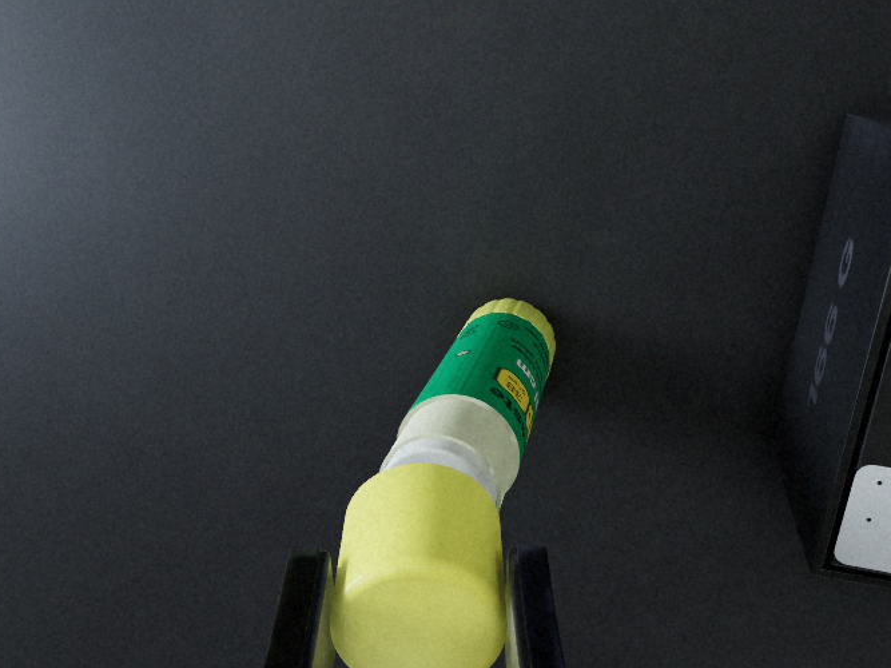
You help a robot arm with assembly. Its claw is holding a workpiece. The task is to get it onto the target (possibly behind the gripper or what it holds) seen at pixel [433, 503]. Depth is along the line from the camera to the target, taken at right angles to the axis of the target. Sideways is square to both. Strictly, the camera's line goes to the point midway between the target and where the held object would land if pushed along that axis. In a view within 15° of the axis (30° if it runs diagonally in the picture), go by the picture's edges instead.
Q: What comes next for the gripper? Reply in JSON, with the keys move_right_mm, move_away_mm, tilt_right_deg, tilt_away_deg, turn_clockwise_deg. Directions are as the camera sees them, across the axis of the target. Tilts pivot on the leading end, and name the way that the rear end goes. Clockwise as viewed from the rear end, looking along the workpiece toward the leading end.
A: {"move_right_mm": -0.1, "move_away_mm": -0.1, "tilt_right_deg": -14, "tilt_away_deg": -3, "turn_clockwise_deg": 0}
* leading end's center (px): [422, 527]
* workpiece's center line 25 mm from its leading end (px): [418, 617]
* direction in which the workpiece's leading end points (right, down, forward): [0.02, -0.46, 0.89]
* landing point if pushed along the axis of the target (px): [433, 503]
